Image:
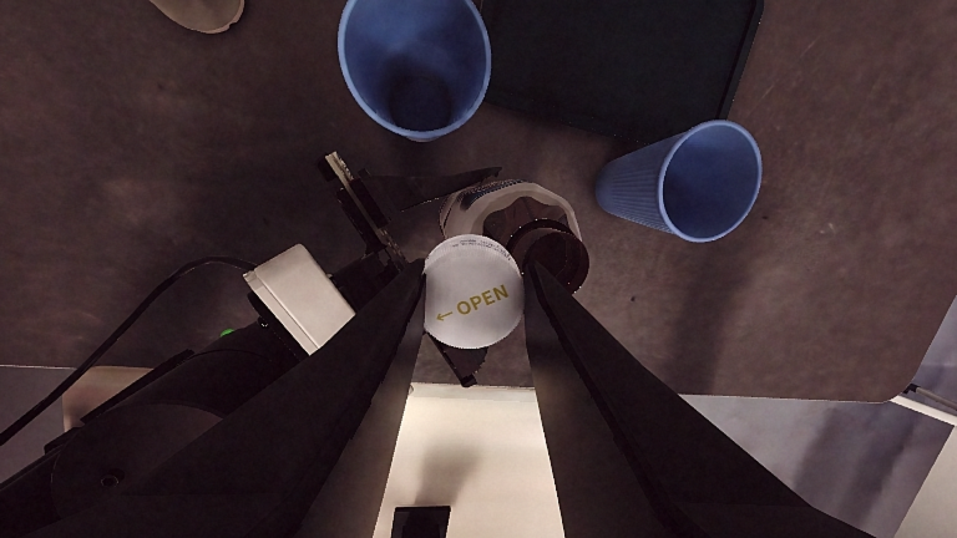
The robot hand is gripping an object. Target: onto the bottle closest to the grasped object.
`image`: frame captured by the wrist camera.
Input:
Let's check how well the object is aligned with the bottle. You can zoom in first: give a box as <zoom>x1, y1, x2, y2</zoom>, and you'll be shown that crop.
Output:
<zoom>260, 30, 730, 500</zoom>
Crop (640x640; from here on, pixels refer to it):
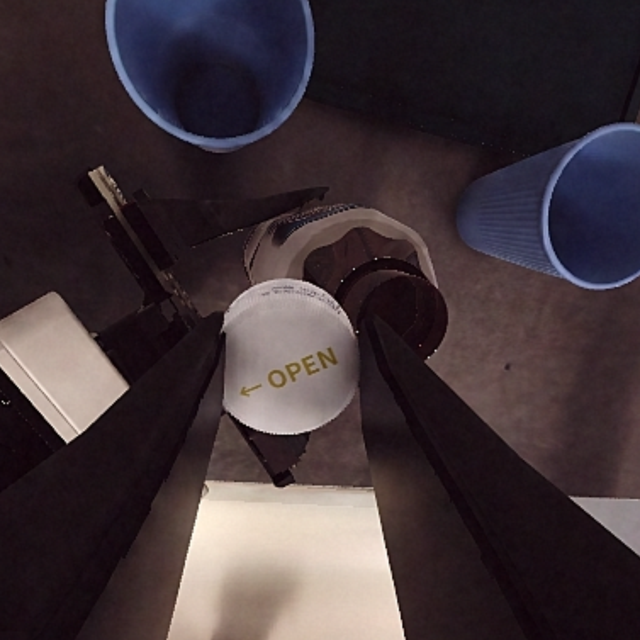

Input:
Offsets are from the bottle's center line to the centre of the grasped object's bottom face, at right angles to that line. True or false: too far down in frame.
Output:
True

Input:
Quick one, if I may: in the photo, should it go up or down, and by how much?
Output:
Up, 1.7 mm

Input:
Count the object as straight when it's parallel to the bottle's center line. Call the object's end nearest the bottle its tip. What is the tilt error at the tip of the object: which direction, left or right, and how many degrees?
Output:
Right, 8°

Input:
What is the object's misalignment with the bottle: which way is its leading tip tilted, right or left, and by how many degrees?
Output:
Right, 8 degrees

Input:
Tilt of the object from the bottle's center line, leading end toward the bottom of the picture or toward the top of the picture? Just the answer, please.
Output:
Up

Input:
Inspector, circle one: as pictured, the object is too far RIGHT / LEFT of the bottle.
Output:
Left

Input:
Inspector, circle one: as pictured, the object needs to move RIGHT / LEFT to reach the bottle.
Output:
Right

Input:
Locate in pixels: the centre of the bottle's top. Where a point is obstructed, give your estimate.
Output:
[403, 323]

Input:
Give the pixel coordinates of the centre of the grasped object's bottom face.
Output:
[285, 342]

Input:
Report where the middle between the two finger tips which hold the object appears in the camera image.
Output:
[286, 337]

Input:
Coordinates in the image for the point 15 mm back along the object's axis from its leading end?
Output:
[286, 372]

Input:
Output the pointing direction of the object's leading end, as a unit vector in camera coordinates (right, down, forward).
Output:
[-0.03, -0.36, 0.93]

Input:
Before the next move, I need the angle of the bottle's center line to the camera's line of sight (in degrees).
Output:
27°

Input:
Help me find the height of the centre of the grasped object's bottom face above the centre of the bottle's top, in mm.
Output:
6.0 mm

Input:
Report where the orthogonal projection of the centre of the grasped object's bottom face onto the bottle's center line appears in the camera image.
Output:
[413, 329]
